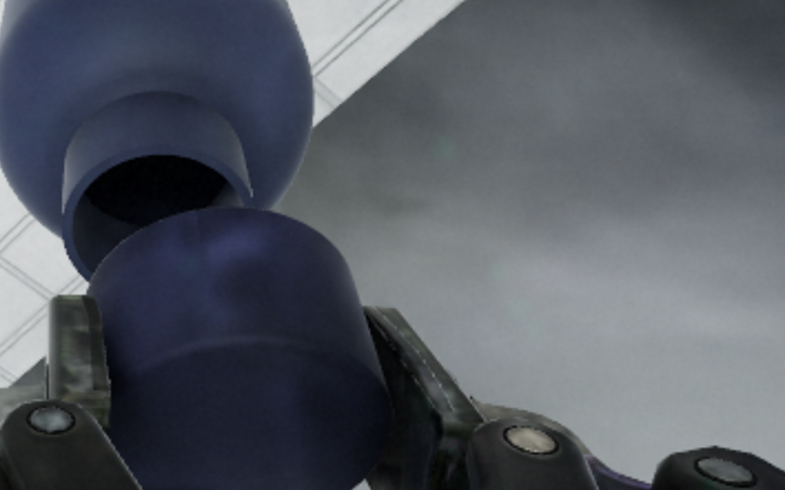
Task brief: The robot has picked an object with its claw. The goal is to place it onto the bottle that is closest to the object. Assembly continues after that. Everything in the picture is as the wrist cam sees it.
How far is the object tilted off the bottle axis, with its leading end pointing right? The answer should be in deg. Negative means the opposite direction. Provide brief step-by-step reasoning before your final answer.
Leading end at (216, 305)
20 mm back along its center line: (232, 402)
If it were straight, that would be at (229, 391)
The difference has a component of 2.1 px right
At about 7.03 px/mm, that's 2.1 / 7.03 = 0.3 mm
Its back end leans asin(0.3 / 20) = 1° that way, so its leading end points left
=> -1
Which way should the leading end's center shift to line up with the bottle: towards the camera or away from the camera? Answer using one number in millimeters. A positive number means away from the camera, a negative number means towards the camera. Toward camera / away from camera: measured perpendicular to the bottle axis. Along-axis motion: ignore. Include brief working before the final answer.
Leading end at (216, 305), bottle at (158, 229)
Gap along the axis ≈ 31.2 mm
Pushed straight on, it lands at (200, 200)
Its miss has a component of 24.3 px towards the camera
Scale that way ≈ 4.46 px/mm
Offset = 24.3 / 4.46 = 5.4 mm
=> 5.4
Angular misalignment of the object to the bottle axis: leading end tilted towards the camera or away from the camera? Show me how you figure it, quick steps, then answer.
Leading end at (216, 305)
20 mm back along its center line: (232, 402)
If it were straight, that would be at (229, 391)
The difference has a component of 12.3 px away from the camera
At about 5.1 px/mm, that's 12.3 / 5.1 = 2.4 mm
Its back end leans asin(2.4 / 20) = 7° that way, so its leading end points towards the camera
=> Towards
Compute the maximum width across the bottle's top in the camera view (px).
195
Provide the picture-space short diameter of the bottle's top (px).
159
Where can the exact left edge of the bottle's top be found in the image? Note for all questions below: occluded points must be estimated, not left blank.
(61, 240)
